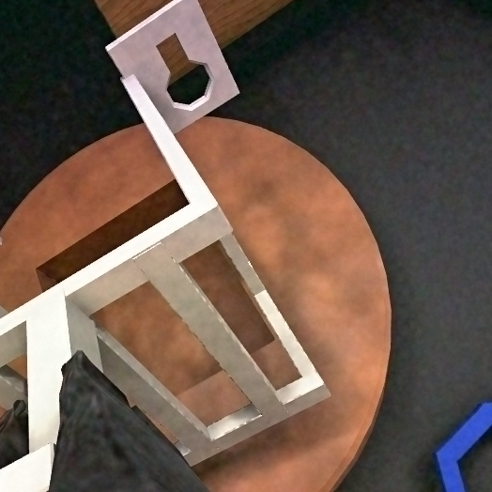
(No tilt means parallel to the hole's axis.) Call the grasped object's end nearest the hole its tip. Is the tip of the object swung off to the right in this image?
Yes.

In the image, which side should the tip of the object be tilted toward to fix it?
Left

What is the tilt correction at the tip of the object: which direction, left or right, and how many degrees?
Left, 7°

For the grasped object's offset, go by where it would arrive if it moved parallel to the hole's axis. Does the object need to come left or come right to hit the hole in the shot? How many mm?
Left, 19 mm

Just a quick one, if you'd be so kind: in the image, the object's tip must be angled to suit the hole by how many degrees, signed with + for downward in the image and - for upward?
-18°

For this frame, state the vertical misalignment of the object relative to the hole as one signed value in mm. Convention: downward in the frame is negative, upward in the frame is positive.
-23 mm

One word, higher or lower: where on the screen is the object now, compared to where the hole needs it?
lower

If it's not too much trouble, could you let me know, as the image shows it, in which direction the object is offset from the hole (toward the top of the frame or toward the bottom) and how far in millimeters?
Toward the bottom of the frame, 23 mm
